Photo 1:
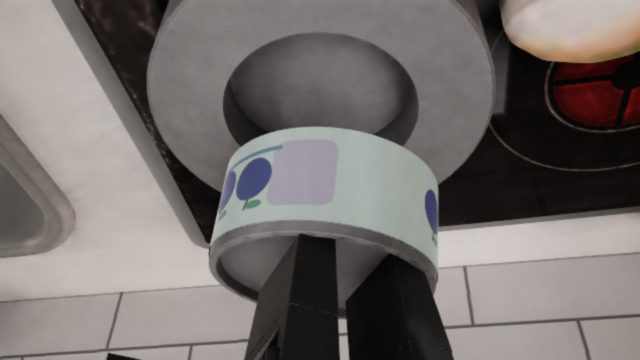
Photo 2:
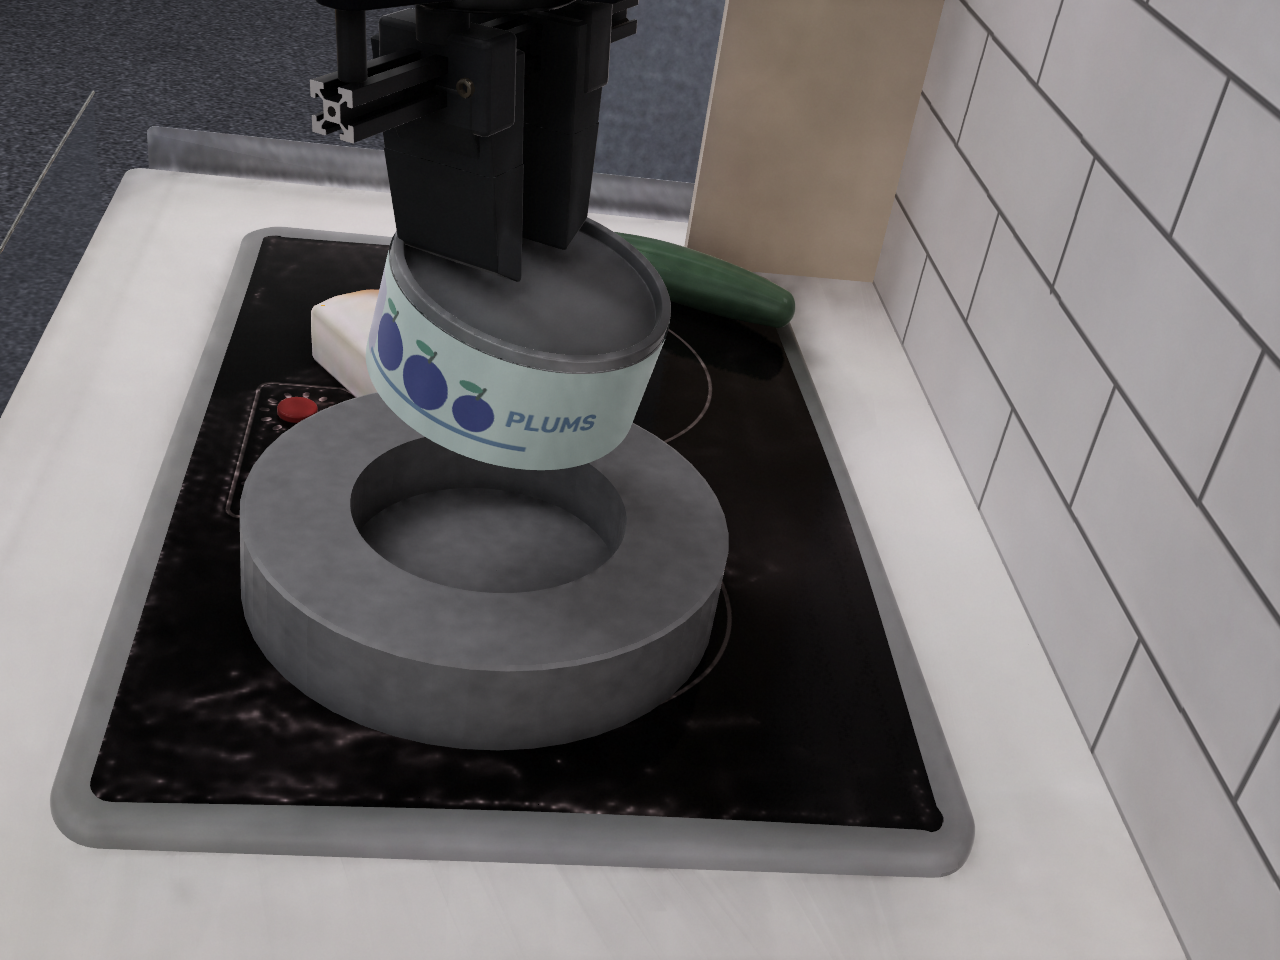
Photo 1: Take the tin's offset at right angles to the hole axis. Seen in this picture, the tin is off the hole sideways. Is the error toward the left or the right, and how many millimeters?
Toward the right, 3.9 mm

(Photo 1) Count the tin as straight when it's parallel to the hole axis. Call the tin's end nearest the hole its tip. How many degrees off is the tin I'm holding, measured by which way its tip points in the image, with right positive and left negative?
5°

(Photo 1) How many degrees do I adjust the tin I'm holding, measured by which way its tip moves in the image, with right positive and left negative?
-5°

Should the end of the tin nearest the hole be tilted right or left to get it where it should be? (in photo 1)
left

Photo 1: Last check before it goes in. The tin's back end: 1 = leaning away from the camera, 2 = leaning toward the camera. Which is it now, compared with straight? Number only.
1
